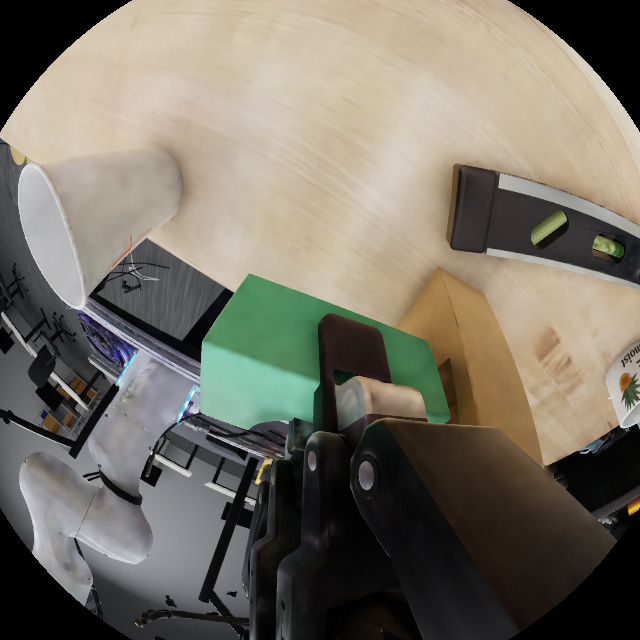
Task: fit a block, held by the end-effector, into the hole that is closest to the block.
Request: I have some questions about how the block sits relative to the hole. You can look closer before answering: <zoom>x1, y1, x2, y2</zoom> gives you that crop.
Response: <zoom>160, 230, 520, 590</zoom>
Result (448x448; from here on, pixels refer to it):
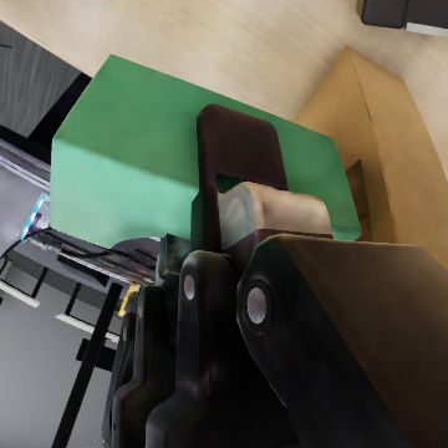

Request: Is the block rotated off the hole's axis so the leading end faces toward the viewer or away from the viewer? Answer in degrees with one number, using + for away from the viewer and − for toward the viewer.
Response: 4

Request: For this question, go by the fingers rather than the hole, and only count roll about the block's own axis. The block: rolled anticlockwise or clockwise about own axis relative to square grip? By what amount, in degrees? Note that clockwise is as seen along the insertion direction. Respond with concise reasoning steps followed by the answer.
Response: Across its leading end, its midline runs from (304, 174) to (319, 267)
Square in the fingers, that would run from (307, 170) to (314, 270)
So it's rolled about 7° anticlockwise
=> anticlockwise, 7°

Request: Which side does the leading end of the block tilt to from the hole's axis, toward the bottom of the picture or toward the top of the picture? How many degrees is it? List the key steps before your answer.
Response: Leading end at (311, 216)
50 mm back along its center line: (159, 169)
If it were straight, that would be at (163, 159)
The difference has a component of 11.4 px toward the bottom of the picture
At about 3.56 px/mm, that's 11.4 / 3.56 = 3.2 mm
Its back end leans asin(3.2 / 50) = 4° that way, so its leading end points toward the top of the picture
=> up, 4°

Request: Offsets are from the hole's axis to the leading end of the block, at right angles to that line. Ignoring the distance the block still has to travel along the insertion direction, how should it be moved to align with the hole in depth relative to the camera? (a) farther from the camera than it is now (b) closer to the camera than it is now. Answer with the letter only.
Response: b

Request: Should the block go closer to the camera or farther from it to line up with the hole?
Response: Closer

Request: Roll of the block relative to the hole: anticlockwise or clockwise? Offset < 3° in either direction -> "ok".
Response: anticlockwise

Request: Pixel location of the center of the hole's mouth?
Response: (327, 237)

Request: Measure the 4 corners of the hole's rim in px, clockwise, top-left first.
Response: (295, 215), (360, 157), (375, 270), (289, 309)

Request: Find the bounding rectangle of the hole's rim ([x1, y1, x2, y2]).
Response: [289, 157, 375, 309]

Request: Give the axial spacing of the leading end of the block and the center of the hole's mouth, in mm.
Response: 6.8 mm

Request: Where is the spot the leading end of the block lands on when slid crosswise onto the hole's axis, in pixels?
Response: (310, 232)

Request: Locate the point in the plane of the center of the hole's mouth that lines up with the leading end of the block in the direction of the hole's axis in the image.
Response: (328, 222)
